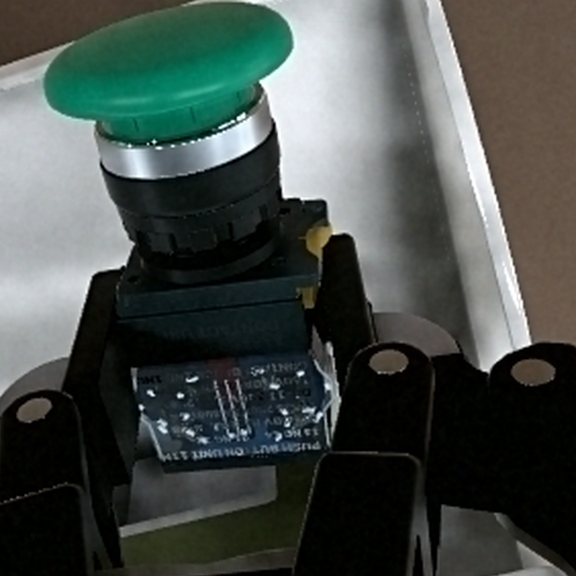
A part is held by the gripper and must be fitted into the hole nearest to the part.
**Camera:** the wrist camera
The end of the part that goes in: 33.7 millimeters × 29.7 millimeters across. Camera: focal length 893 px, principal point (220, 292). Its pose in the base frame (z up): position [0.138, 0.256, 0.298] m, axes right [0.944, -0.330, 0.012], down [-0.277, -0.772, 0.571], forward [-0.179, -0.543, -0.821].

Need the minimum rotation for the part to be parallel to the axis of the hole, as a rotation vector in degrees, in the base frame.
[3, 0, 8]

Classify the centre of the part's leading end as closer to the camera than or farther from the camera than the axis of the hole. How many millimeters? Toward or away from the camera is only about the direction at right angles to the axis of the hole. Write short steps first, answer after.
Leading end at (252, 417), hole at (182, 457)
Gap along the axis ≈ 11.8 mm
Pushed straight in, it lands at (270, 456)
Its miss has a component of 39.2 px closer to the camera
Scale that way ≈ 3.22 px/mm
Offset = 39.2 / 3.22 = 12.2 mm
=> closer, 12.2 mm

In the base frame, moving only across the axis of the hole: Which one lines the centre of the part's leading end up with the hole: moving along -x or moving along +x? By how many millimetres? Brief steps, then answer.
Move right ≈ -16.9 mm, along [0.95, 0.00, -0.30]
Move farther from the camera ≈ 12.1 mm, along [-0.30, 0.00, -0.95]
x: -16.9 × 0.95 + 12.1 × -0.3 = -19.7 mm
=> -x, 19.7 mm

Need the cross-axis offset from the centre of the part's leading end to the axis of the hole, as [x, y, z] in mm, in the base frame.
[-19.8, 0.0, -6.5]

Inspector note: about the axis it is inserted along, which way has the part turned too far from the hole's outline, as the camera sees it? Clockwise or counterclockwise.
clockwise

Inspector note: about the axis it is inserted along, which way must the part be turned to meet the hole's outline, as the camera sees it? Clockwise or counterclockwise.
counterclockwise

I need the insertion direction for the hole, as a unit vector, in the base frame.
[0.00, -1.00, 0.00]

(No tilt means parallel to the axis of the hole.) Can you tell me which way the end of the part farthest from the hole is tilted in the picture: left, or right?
Right

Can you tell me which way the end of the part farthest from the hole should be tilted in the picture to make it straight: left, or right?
Left

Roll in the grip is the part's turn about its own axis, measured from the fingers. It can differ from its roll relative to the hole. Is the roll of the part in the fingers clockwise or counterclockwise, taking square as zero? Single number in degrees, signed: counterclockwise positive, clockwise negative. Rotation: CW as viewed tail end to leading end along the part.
-5

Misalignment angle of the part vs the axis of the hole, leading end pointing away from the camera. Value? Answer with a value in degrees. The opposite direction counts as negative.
-1

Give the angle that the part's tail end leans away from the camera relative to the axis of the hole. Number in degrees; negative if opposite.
1

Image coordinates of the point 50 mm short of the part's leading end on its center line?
(199, 195)

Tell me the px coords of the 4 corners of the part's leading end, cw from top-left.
(186, 379), (333, 365), (332, 462), (164, 474)

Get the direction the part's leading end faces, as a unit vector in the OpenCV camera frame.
[0.20, 0.83, 0.51]

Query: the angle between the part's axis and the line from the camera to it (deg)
51°

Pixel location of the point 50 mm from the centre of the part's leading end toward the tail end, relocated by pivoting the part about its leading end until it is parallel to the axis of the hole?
(161, 212)

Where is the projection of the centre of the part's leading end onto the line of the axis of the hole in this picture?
(162, 419)
